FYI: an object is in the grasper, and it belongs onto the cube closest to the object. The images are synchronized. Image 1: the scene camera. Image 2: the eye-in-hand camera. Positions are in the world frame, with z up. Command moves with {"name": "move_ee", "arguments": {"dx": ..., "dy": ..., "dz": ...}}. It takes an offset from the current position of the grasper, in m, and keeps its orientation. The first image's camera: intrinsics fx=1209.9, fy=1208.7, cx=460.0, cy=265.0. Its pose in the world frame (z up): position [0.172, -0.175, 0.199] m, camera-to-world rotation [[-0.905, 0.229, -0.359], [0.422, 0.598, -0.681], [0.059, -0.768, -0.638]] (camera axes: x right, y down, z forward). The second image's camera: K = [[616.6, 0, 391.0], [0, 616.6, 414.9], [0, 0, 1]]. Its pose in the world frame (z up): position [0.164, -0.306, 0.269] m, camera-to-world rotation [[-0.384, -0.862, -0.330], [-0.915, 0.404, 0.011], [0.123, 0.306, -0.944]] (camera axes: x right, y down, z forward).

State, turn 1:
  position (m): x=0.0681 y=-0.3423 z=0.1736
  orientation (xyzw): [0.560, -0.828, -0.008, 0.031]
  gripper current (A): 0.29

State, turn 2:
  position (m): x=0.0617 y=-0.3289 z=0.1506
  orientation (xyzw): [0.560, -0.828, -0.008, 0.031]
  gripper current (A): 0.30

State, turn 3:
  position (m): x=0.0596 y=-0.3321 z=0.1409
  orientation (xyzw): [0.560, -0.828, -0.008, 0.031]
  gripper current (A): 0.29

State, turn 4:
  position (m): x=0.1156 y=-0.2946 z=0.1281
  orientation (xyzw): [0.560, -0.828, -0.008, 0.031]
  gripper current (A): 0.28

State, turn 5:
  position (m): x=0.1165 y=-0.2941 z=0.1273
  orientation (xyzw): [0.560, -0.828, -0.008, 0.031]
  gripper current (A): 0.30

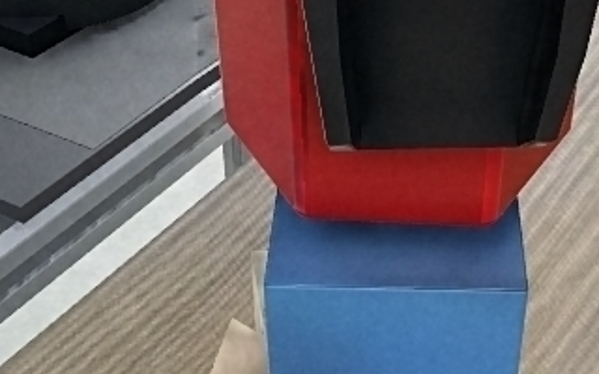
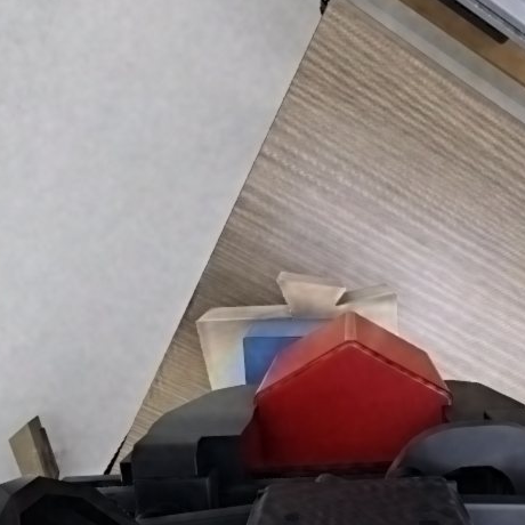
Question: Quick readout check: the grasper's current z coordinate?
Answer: 0.1273

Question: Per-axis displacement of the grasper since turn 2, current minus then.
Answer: x=0.0548 y=0.0348 z=-0.0233
